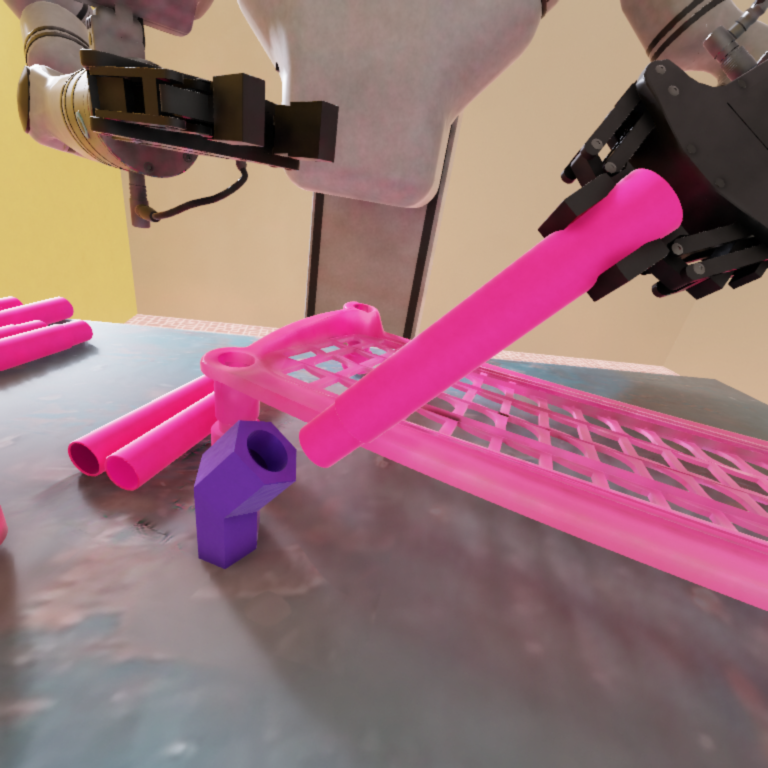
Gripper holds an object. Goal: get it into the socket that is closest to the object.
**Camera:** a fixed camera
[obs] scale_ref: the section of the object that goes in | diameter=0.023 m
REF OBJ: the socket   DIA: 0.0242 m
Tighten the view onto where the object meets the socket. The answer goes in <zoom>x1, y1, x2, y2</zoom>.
<zoom>190, 330, 480, 620</zoom>
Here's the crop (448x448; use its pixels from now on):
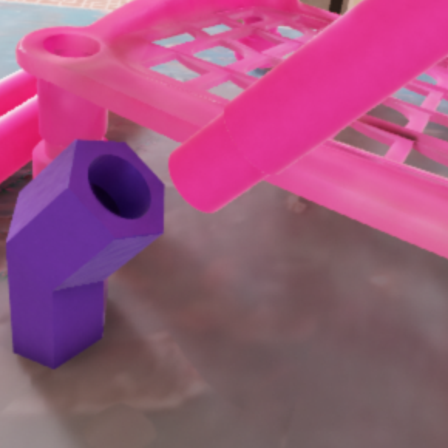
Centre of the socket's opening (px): x=120, y=185
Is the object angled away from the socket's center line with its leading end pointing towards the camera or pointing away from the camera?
Towards
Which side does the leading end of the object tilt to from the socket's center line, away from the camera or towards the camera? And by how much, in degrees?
Towards, 4°
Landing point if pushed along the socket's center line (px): x=145, y=221
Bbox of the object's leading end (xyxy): [166, 150, 219, 214]
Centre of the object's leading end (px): x=194, y=181
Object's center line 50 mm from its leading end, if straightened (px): x=313, y=84
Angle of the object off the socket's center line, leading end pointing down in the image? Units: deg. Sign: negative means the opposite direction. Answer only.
-3
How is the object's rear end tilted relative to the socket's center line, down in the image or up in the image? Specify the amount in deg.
Down, 3°
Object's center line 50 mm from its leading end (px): x=321, y=88
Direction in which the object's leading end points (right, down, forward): [-0.77, 0.57, 0.28]
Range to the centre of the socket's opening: 20.5 cm
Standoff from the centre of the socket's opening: 24 mm
